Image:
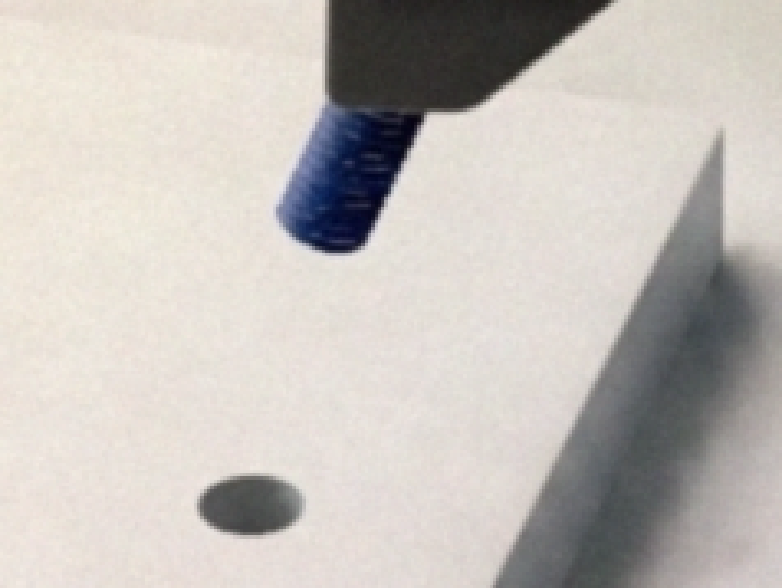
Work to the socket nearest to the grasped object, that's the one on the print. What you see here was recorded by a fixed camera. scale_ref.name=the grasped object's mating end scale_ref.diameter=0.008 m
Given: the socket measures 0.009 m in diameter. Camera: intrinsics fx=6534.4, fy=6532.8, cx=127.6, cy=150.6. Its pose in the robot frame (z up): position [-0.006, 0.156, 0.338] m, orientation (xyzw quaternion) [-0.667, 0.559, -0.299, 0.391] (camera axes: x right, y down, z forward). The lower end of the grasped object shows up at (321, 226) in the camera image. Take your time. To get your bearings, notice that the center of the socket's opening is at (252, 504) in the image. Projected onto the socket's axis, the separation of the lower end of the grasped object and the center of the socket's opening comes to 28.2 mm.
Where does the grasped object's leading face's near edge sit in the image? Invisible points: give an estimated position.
(321, 253)
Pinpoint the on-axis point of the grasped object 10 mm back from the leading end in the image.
(364, 132)
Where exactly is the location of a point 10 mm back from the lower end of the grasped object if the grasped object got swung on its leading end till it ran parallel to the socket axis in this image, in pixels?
(318, 124)
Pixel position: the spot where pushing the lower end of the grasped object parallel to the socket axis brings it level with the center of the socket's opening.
(328, 506)
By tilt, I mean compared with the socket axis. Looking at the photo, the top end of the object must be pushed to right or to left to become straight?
left
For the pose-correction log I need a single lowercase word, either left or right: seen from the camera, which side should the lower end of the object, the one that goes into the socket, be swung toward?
right
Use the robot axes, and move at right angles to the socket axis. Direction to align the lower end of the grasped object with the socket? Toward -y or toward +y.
+y
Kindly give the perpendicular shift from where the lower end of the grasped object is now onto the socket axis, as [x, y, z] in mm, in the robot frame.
[-0.7, 6.6, 0.0]
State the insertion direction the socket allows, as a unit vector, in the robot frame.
[0.00, 0.00, -1.00]
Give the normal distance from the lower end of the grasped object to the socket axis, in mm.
7
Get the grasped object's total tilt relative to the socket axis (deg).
23
